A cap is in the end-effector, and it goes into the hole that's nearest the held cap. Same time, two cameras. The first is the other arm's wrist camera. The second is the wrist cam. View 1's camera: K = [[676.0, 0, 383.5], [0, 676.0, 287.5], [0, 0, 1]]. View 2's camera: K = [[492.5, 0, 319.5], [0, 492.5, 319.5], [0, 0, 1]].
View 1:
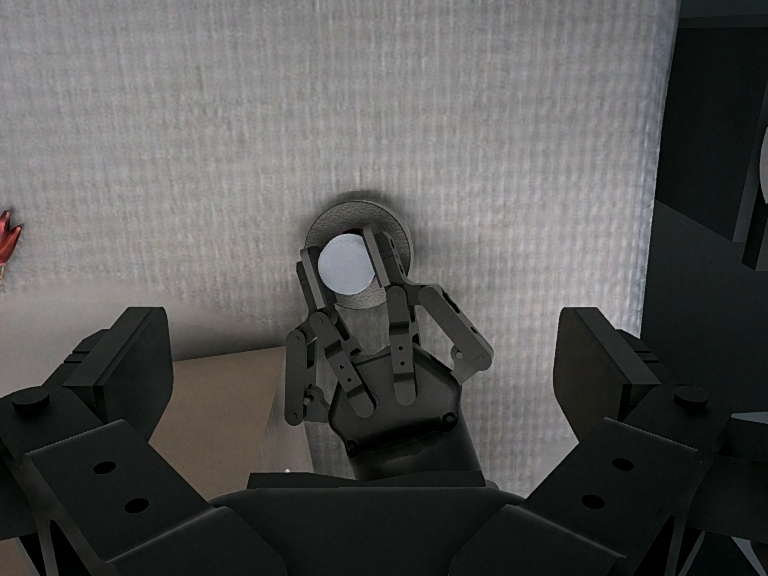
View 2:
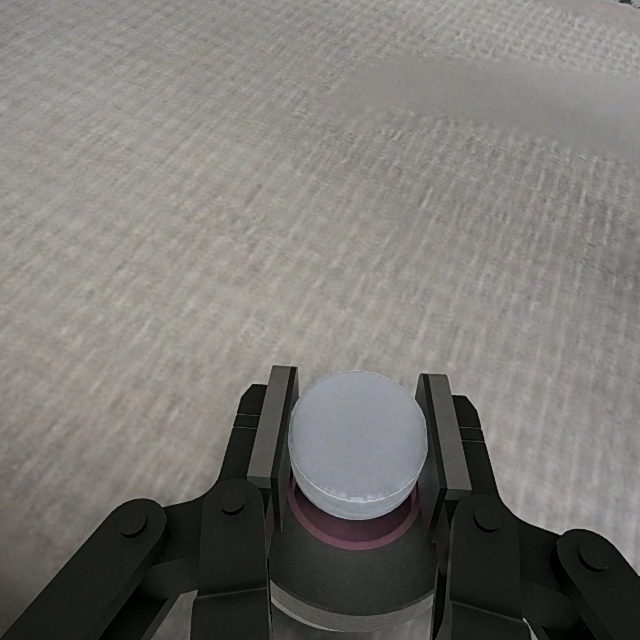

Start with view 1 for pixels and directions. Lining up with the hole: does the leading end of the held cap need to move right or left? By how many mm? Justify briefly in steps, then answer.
Leading end at (350, 260), hole at (356, 256)
Gap along the axis ≈ 14.2 mm
Pushed straight in, it lands at (355, 257)
Its miss has a component of 0.5 px left
Scale that way ≈ 1.52 px/mm
Offset = 0.5 / 1.52 = 0.3 mm
So: 0.3 mm right

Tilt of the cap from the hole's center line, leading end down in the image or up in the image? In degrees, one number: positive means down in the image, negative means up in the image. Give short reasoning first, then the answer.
Leading end at (350, 260)
10 mm back along its center line: (347, 264)
If it were straight, that would be at (346, 262)
The difference has a component of 2.7 px down in the image
At about 1.63 px/mm, that's 2.7 / 1.63 = 1.7 mm
Its rear end leans asin(1.7 / 10) = 10° that way, so its leading end points up in the image
So: -10

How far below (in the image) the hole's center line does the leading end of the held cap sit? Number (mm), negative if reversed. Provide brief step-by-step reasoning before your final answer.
Leading end at (350, 260), hole at (356, 256)
Gap along the axis ≈ 14.2 mm
Pushed straight in, it lands at (355, 257)
Its miss has a component of 1.1 px down in the image
Scale that way ≈ 1.55 px/mm
Offset = 1.1 / 1.55 = 0.7 mm
So: 0.7

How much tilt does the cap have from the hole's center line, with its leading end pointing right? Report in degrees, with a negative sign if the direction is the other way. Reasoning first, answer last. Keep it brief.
Leading end at (350, 260)
10 mm back along its center line: (347, 264)
If it were straight, that would be at (346, 262)
The difference has a component of 0.9 px right
At about 1.6 px/mm, that's 0.9 / 1.6 = 0.6 mm
Its rear end leans asin(0.6 / 10) = 3° that way, so its leading end points left
So: -3
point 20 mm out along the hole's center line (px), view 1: (348, 260)
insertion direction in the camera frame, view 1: [0.19, -0.17, 0.97]
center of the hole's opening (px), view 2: (354, 480)
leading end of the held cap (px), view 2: (354, 454)
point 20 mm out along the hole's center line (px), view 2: (358, 441)
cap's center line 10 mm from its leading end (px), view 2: (356, 439)
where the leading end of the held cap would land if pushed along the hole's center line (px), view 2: (352, 481)

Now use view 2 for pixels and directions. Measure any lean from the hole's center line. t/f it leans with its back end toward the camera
true

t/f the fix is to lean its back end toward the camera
false
